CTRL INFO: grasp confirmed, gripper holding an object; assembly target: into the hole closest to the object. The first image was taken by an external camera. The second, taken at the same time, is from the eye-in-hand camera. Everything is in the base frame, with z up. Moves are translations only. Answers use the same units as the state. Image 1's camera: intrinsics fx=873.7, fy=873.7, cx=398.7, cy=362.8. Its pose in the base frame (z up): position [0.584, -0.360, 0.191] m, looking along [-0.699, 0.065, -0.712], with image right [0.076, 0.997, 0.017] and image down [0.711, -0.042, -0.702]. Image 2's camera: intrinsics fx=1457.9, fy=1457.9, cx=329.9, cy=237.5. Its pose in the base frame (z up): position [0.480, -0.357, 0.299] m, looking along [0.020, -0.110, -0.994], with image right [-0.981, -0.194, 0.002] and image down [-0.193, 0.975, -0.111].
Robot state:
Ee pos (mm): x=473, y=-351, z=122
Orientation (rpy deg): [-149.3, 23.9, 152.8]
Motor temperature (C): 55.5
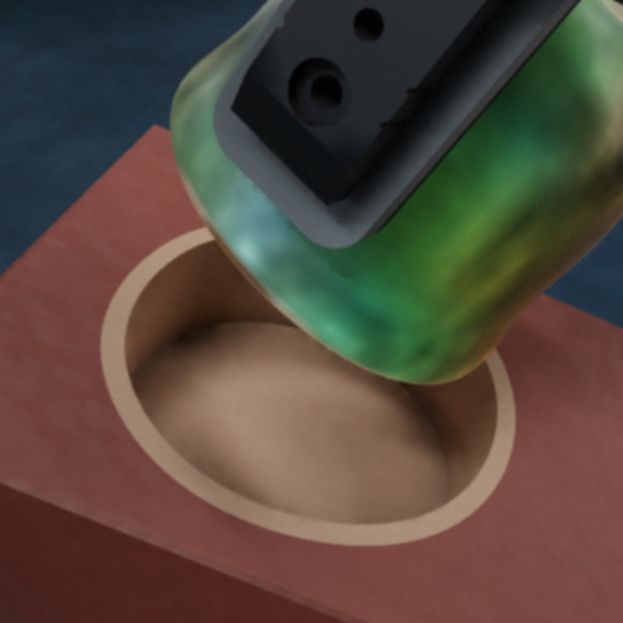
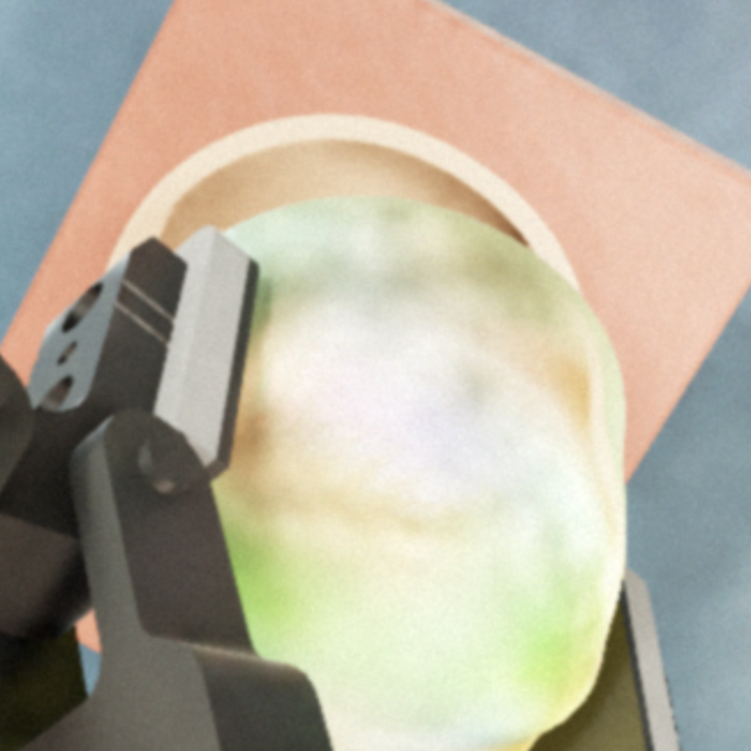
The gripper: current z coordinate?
122
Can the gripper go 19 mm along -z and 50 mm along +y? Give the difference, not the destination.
x=0, y=50, z=-19
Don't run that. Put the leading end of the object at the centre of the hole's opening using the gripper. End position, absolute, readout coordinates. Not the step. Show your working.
Now at x=473, y=-351, z=122
Move by x=5, y=-3, z=-23
x: 473 + 5 = 478
y: -351 - 3 = -354
z: 122 - 23 = 99
Answer: x=478, y=-354, z=99
